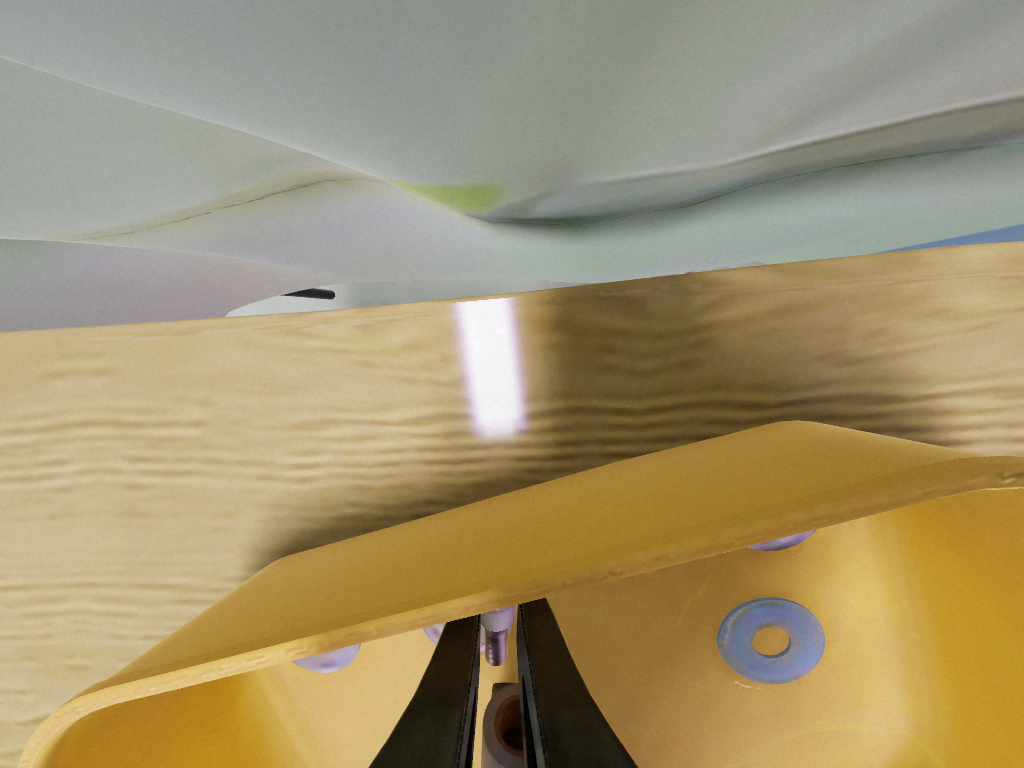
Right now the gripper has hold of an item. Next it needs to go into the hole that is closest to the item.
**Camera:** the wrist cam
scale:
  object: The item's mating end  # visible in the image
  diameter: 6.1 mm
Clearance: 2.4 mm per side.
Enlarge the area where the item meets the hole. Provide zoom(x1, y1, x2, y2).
zoom(370, 558, 580, 768)
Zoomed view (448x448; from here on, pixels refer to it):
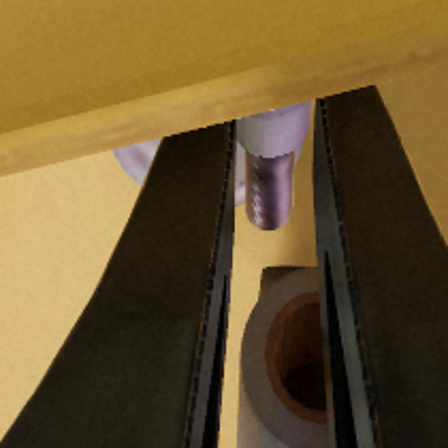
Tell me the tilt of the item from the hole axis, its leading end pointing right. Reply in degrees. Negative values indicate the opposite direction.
1
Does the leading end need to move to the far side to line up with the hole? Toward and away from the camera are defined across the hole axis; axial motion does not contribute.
no
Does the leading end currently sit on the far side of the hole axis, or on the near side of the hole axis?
far side
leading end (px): (269, 208)
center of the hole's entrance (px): (319, 353)
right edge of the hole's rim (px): (364, 358)
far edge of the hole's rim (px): (322, 301)
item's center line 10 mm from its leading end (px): (269, 154)
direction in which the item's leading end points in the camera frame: [-0.03, 0.93, 0.38]
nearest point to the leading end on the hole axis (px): (325, 290)
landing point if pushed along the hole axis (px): (265, 269)
